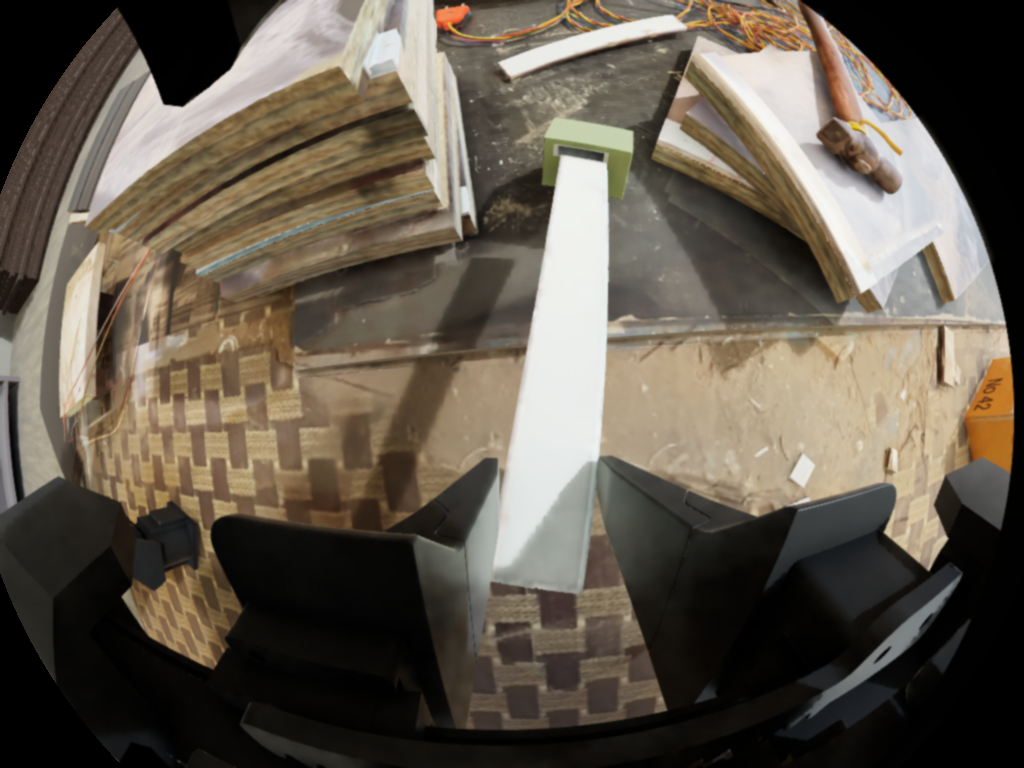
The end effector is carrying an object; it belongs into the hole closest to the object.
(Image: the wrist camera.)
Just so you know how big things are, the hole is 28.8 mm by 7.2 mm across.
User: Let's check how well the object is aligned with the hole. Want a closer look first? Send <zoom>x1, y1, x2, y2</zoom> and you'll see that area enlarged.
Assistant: <zoom>510, 140, 660, 290</zoom>
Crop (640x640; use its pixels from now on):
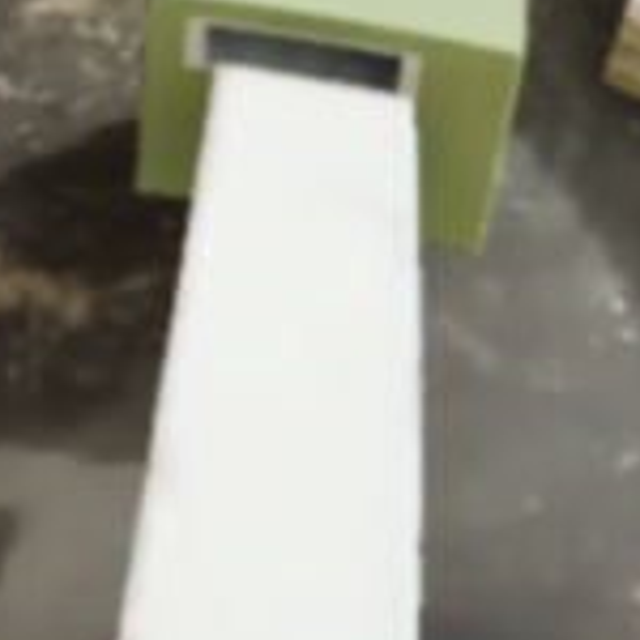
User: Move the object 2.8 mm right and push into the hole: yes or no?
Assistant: No. That move goes the wrong way. Swing the object's tail end 5° left, pivoting on its leading end. Roll it 3° counterclockwise, as seen from its tail end. Move the object 2.8 mm left. Then guide it straight in.
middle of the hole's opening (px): (301, 59)
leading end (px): (312, 96)
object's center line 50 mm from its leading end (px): (298, 290)
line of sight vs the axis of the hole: 26°
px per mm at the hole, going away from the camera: 5.8
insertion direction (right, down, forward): [0.25, -0.85, 0.46]
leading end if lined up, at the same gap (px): (292, 93)
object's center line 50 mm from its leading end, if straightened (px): (263, 280)
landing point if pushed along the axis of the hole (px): (321, 62)
